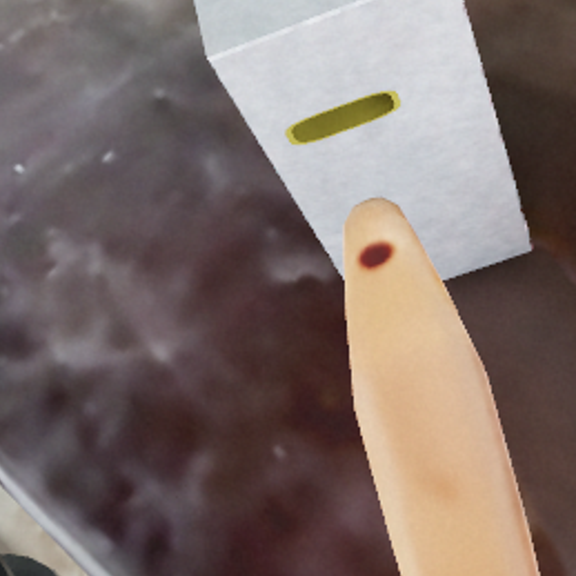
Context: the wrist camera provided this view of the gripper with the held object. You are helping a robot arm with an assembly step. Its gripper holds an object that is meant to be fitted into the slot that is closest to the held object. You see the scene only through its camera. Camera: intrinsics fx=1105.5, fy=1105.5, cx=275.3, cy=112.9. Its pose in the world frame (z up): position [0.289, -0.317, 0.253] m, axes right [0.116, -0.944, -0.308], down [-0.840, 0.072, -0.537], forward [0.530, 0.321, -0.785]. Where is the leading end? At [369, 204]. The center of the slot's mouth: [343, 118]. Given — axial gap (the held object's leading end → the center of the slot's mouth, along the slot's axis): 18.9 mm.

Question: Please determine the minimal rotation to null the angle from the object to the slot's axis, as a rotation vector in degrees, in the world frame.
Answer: [5, -16, 0]
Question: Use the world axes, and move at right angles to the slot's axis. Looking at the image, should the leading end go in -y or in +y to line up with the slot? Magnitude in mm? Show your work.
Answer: Move right ≈ 0.0 mm, along [0.33, -0.94, -0.09]
Move away from the camera ≈ -2.9 mm, along [-0.03, 0.09, -1.00]
y: 0.0 × -0.94 + -2.9 × 0.09 = -0.3 mm
Answer: -y, 0.3 mm
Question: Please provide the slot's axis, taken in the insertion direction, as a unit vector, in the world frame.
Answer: [0.94, 0.33, 0.00]
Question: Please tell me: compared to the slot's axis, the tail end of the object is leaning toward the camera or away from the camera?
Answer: Toward
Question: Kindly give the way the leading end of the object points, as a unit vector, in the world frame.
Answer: [0.90, 0.32, -0.28]
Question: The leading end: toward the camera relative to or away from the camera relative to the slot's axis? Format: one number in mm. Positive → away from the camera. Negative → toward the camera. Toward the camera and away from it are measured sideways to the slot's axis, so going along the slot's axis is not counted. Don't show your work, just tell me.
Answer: 2.9
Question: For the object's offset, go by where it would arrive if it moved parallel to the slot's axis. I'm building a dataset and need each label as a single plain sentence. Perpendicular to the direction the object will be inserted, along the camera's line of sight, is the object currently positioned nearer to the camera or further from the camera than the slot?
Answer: It is positioned further from the camera.
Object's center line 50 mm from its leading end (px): [427, 418]
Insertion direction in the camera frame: [-0.20, -0.77, 0.61]
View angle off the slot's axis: 54 degrees
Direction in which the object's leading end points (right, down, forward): [-0.11, -0.58, 0.80]
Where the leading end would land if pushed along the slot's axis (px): [345, 126]
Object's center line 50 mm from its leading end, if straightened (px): [447, 459]
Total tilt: 16 degrees
